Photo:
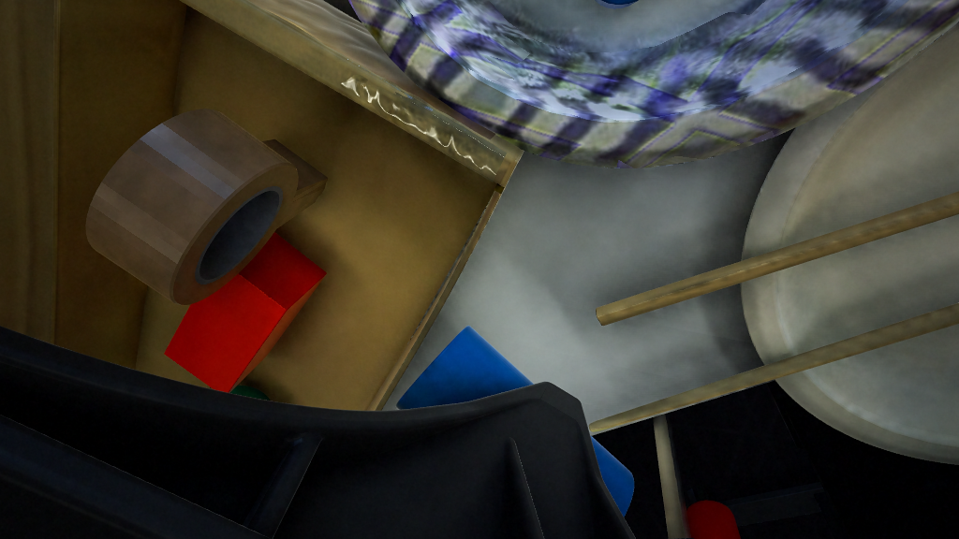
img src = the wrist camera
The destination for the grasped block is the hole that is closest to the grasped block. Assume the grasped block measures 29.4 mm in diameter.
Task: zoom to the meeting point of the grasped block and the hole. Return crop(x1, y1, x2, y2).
crop(0, 20, 500, 520)
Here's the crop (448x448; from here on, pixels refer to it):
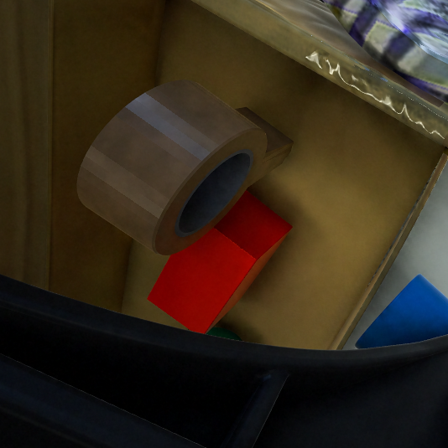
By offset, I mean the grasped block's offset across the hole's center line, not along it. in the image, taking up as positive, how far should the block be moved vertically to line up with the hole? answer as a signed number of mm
-1.0 mm
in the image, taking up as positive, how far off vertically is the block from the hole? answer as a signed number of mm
+1.0 mm
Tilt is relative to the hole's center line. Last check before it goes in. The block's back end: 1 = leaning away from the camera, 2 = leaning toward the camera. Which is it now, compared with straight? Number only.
2
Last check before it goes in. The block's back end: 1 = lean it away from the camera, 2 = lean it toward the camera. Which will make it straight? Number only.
1
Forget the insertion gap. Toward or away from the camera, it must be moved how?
Away from the camera
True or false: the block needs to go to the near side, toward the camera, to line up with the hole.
False
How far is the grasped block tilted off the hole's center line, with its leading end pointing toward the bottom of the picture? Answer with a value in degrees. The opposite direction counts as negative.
-8
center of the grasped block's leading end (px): (387, 308)
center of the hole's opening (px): (216, 192)
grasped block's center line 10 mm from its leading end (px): (411, 330)
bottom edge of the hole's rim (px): (183, 232)
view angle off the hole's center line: 73 degrees
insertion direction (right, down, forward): [-0.80, -0.59, -0.10]
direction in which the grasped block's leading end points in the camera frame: [-0.74, -0.66, 0.09]
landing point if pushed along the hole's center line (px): (213, 186)
